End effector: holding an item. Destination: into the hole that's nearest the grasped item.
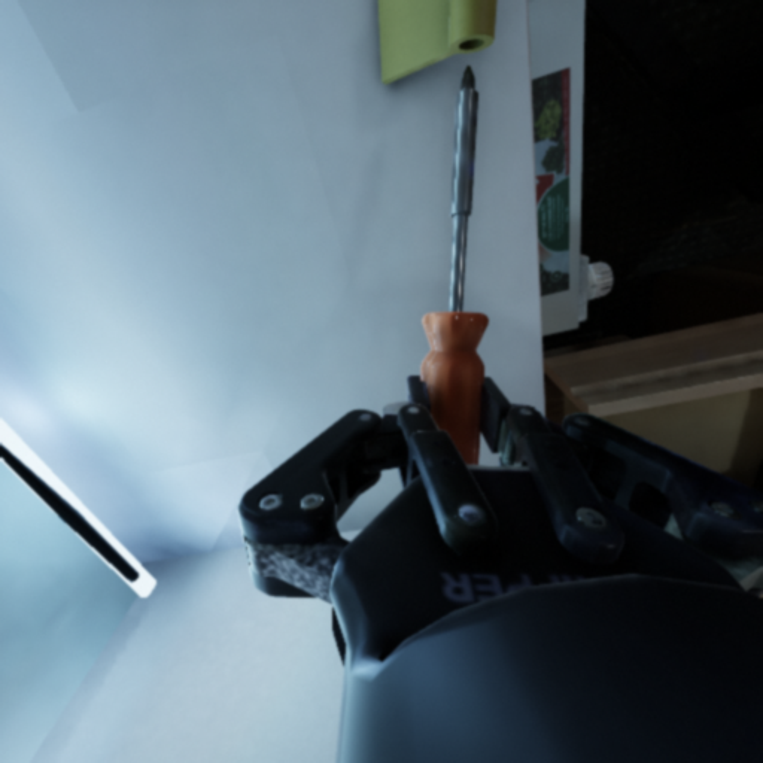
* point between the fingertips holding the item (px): [447, 392]
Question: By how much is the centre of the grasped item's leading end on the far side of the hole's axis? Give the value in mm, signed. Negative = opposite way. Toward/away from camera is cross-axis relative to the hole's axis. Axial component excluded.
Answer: 0.4
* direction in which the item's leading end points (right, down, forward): [0.02, -0.99, -0.16]
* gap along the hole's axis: 6.4 mm
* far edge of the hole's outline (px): [470, 49]
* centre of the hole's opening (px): [471, 44]
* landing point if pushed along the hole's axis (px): [469, 45]
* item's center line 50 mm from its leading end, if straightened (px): [462, 201]
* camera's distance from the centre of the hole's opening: 19.7 cm
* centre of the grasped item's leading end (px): [468, 65]
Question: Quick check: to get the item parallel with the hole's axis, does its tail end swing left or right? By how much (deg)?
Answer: right, 0.6°
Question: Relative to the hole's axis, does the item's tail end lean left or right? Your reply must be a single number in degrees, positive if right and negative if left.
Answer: -0.6
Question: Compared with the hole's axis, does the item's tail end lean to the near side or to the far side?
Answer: near side
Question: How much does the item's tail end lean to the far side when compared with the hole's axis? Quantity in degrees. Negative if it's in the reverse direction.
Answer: -19.2
